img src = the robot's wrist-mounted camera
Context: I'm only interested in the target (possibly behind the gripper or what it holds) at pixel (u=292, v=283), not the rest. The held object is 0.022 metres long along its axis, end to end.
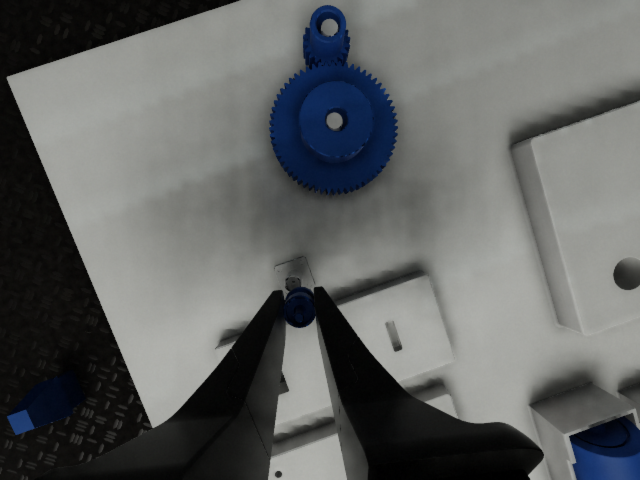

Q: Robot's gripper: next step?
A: Swing the held object's tail end 2.1° away from the viewer, pivoting on its leading end. Shift the held object 5.4 mm to the left and 7.6 mm toward the viewer. Then guide it straight on.
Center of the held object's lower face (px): [300, 301]
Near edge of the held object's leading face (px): [303, 286]
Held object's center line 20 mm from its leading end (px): [299, 315]
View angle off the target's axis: 13.9°
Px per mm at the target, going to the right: 2.1
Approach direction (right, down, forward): [-0.04, -0.06, 1.00]
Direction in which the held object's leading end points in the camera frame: [-0.05, -0.03, 1.00]
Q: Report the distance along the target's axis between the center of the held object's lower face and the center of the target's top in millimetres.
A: Unclear when looking along the axis: about 0 to 9 mm. A look from the side would settle it.
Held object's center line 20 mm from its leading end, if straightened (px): [298, 317]
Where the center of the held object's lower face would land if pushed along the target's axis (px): [300, 301]
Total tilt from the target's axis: 2.1°
